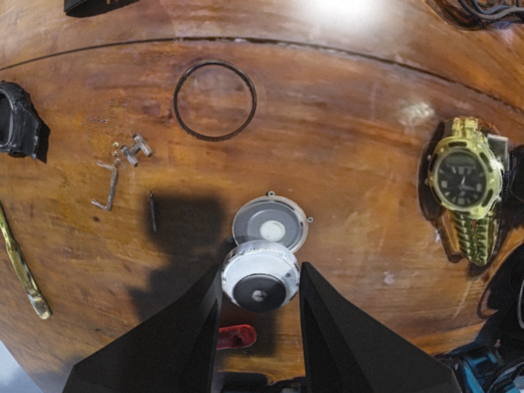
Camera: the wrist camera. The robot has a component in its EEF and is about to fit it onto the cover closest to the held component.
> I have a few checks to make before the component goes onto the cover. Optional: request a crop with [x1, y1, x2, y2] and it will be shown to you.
[190, 160, 360, 330]
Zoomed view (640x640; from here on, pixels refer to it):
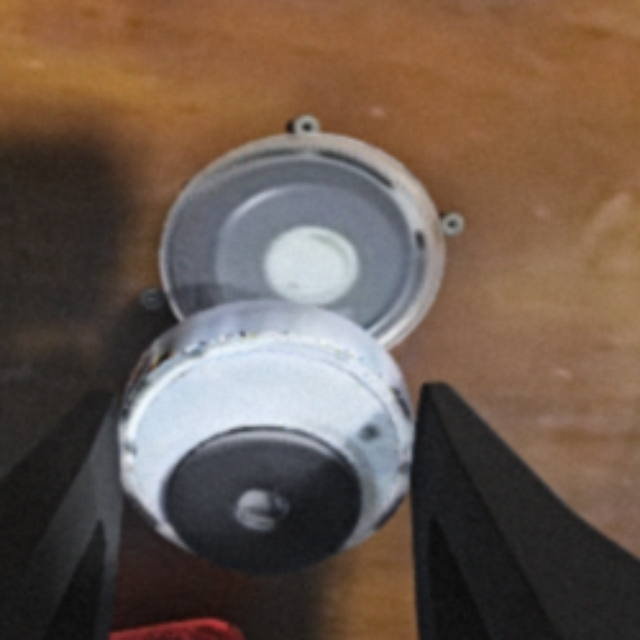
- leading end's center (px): (266, 425)
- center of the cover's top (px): (308, 274)
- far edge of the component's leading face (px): (267, 531)
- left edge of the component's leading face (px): (123, 423)
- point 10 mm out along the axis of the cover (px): (309, 309)
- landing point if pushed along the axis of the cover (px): (272, 288)
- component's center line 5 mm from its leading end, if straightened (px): (265, 451)

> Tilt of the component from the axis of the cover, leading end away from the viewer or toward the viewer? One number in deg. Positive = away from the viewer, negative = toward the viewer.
2

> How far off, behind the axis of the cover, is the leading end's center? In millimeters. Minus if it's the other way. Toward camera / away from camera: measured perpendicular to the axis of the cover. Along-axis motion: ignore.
2.6

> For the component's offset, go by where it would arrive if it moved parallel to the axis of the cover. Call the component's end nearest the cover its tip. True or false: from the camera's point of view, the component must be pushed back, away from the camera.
False

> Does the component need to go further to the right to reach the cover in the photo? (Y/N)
Y

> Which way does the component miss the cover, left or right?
left
